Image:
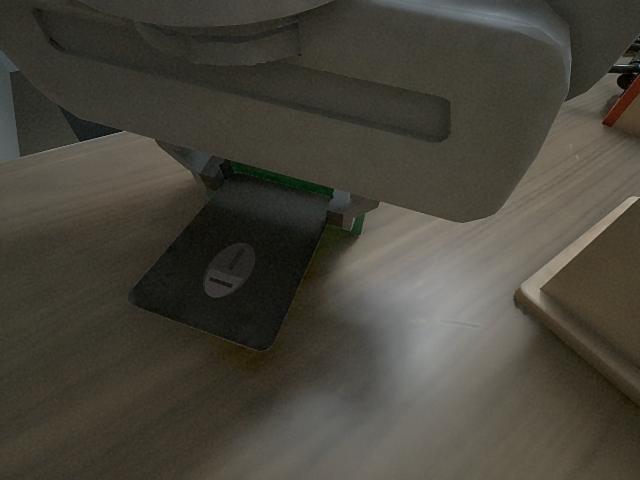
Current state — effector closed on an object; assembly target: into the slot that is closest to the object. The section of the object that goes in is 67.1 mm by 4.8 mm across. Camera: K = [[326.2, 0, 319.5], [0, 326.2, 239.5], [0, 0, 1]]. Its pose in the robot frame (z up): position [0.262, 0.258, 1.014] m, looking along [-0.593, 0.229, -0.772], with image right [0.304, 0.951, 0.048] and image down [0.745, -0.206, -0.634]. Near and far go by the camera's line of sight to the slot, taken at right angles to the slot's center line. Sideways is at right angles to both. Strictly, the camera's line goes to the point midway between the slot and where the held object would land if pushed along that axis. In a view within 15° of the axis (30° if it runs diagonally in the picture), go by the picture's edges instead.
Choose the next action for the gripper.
Swing the object's back end 3° farther from the camera, pivoting on its leading end. Move the object 5 mm farther from the camera. Then slide it straight in.
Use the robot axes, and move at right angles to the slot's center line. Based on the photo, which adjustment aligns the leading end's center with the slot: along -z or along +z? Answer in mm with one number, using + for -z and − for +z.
+4
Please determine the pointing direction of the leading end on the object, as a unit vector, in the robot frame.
[-0.81, 0.58, -0.06]
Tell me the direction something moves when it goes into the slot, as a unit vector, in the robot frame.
[-0.82, 0.57, 0.00]
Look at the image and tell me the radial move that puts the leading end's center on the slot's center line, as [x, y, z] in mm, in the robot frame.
[-1.3, -1.8, -4.2]
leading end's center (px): [284, 185]
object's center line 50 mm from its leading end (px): [247, 242]
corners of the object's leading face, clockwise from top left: [237, 170], [334, 196], [333, 201], [238, 175]
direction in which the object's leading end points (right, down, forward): [0.30, -0.69, 0.66]
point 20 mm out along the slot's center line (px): [272, 206]
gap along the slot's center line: 5 mm
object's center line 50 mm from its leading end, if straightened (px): [249, 246]
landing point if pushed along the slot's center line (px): [287, 180]
